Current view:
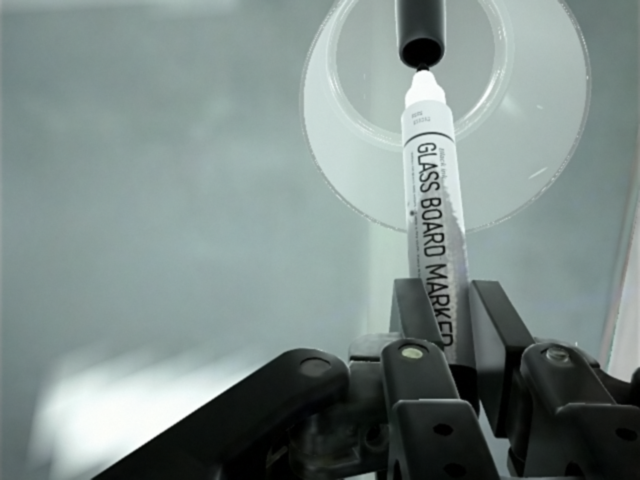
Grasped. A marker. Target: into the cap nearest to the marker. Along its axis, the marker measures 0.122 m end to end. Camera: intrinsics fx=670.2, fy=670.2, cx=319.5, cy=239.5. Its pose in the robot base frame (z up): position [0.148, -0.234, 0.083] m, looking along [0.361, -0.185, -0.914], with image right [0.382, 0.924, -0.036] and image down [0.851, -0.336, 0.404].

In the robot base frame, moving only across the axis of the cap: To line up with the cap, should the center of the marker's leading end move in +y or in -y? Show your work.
Move right ≈ -0.1 mm, along [0.29, 0.95, 0.10]
Move away from the camera ≈ 4.2 mm, along [0.80, -0.18, -0.58]
y: -0.1 × 0.95 + 4.2 × -0.18 = -0.9 mm
So: -y

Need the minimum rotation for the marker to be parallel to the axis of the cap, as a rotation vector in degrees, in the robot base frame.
[2, 2, -1]

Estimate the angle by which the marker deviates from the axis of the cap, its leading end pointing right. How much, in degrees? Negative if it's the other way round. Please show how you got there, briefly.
Leading end at (422, 63)
50 mm back along its center line: (431, 183)
If it were straight, that would be at (426, 188)
The difference has a component of 5.2 px right
At about 3.47 px/mm, that's 5.2 / 3.47 = 1.5 mm
Its back end leans asin(1.5 / 50) = 2° that way, so its leading end points left
So: -2

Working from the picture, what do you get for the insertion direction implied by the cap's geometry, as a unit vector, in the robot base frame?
[-0.53, 0.24, -0.81]

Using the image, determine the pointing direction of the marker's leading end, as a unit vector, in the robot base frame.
[-0.50, 0.21, -0.84]

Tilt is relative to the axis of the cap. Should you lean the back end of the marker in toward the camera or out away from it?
away

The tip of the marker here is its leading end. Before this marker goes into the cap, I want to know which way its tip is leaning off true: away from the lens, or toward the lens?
Away from the lens

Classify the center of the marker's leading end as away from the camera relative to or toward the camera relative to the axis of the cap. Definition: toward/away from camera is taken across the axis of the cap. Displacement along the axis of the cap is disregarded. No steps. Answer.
toward

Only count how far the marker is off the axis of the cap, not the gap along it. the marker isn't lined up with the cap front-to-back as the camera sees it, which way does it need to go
back, away from the camera
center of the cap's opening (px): (421, 52)
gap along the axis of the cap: 9.4 mm
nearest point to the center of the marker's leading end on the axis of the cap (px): (422, 73)
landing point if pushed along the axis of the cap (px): (421, 43)
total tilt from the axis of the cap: 3°
